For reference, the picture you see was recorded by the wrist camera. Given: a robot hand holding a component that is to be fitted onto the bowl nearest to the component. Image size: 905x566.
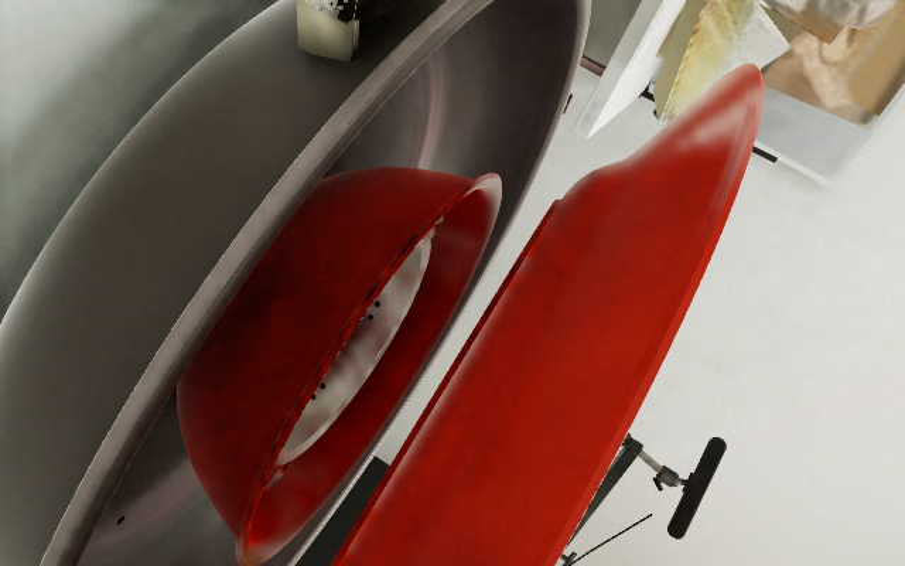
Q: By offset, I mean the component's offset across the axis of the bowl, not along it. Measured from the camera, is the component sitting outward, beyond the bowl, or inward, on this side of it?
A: Inward
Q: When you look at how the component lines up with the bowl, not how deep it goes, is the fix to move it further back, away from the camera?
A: Yes
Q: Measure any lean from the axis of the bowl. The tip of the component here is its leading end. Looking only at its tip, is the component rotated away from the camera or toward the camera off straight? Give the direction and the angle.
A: Toward the camera, 4.2°
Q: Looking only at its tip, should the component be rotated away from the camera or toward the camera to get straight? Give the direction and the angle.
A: Away from the camera, 4.2°
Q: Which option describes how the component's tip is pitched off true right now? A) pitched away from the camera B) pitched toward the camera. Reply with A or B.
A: B
